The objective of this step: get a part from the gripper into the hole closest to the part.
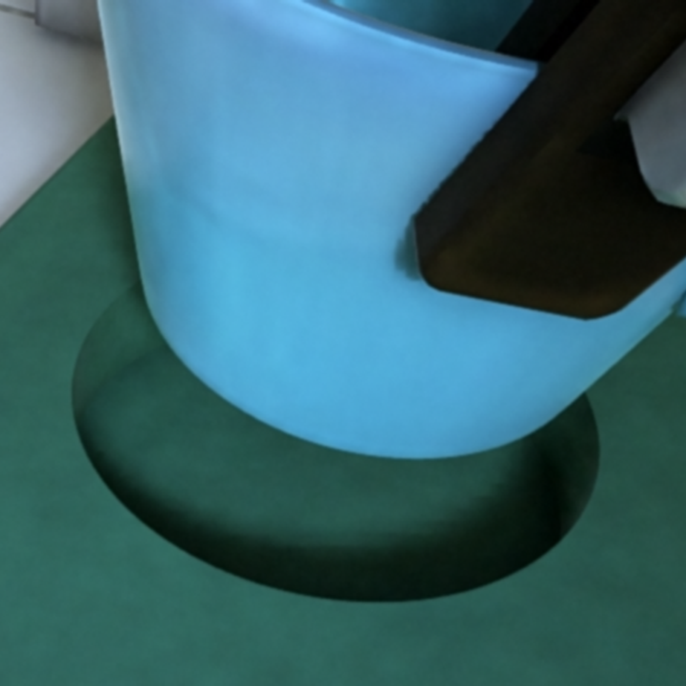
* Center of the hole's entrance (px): (331, 397)
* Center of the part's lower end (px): (364, 292)
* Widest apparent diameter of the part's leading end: 456 px
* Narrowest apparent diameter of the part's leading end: 300 px
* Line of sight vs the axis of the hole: 49 deg
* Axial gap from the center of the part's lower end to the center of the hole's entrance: 11.5 mm
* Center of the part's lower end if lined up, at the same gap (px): (347, 337)
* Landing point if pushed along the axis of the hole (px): (348, 353)
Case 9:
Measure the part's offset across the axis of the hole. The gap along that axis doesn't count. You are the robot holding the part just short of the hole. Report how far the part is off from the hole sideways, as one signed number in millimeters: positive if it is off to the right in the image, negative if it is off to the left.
+0.8 mm
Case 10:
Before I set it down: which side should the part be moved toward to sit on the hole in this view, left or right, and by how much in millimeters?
Left, 0.8 millimeters
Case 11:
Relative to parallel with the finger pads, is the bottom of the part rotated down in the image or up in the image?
Down
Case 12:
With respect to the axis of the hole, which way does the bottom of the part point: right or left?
Left
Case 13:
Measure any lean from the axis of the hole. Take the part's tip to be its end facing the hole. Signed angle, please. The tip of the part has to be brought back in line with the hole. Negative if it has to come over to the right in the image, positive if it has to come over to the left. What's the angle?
-4°
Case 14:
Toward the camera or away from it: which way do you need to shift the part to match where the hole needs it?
Toward
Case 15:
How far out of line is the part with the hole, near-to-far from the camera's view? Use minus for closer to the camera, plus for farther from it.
+10.8 mm
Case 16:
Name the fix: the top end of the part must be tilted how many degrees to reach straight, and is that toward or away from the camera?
3 degrees away from the camera
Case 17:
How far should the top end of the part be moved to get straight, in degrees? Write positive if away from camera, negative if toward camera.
+3°
